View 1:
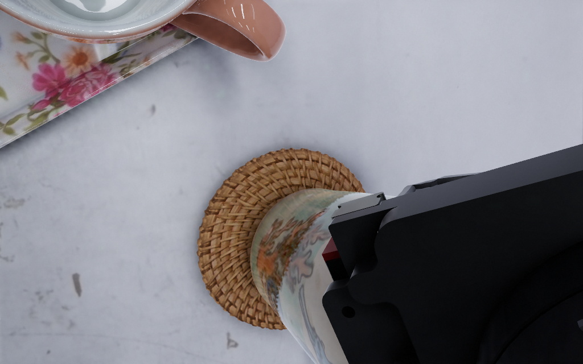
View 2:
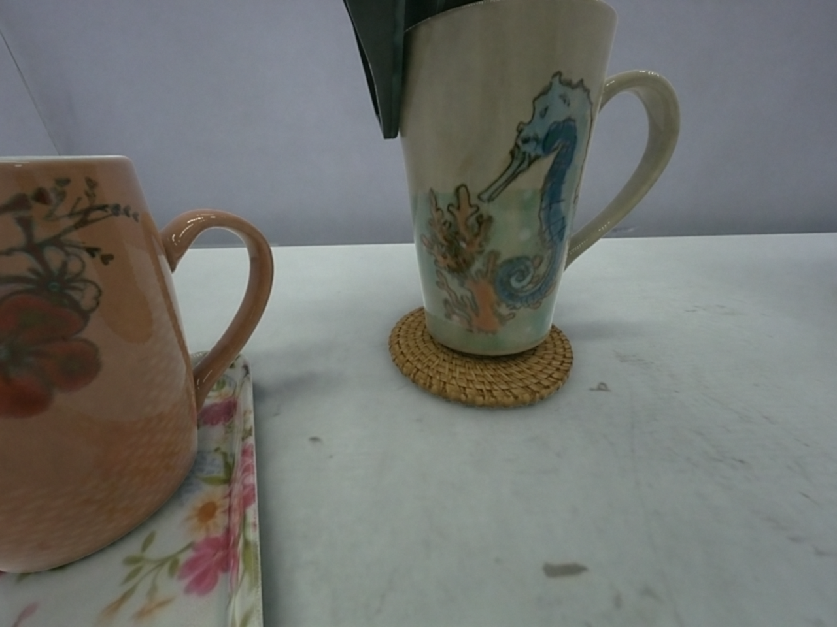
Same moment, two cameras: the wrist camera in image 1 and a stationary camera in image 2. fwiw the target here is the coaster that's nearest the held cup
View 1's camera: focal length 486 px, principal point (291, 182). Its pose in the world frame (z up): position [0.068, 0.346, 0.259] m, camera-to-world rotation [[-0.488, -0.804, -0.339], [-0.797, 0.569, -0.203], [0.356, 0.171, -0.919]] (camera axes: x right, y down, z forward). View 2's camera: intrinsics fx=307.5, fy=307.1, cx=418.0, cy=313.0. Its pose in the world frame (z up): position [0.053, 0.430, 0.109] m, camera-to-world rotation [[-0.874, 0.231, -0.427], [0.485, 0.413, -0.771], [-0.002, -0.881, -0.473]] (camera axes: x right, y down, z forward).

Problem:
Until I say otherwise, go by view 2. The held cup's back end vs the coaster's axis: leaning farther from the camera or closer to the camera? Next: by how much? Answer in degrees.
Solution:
Farther, 1°

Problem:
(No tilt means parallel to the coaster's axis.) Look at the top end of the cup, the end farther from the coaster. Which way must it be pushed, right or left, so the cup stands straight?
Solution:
Right

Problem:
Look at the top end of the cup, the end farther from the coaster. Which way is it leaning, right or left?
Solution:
Left

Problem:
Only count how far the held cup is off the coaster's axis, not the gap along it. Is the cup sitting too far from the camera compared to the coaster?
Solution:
Yes

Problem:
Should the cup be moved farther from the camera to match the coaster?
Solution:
No

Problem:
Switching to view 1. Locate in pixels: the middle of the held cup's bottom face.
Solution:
(311, 252)

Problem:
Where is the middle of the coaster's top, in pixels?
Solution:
(293, 245)

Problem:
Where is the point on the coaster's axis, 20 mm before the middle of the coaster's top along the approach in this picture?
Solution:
(306, 255)

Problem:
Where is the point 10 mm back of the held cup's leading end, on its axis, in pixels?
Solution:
(319, 256)

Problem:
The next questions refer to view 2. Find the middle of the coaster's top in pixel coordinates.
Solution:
(479, 335)

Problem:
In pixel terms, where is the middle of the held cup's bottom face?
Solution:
(485, 322)

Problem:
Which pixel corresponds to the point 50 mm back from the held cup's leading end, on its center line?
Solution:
(488, 244)

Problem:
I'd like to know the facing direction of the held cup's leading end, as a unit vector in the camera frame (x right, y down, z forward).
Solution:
[0.07, 0.90, 0.44]

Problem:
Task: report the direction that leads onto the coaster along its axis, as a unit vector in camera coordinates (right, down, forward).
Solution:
[0.00, 0.88, 0.47]

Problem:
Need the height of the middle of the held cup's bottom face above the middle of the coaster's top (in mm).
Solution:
3 mm

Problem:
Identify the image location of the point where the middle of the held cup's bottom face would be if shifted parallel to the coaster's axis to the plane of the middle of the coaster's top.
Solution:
(485, 326)

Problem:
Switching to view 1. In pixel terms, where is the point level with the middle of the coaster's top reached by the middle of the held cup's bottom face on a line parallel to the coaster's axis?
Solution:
(309, 251)
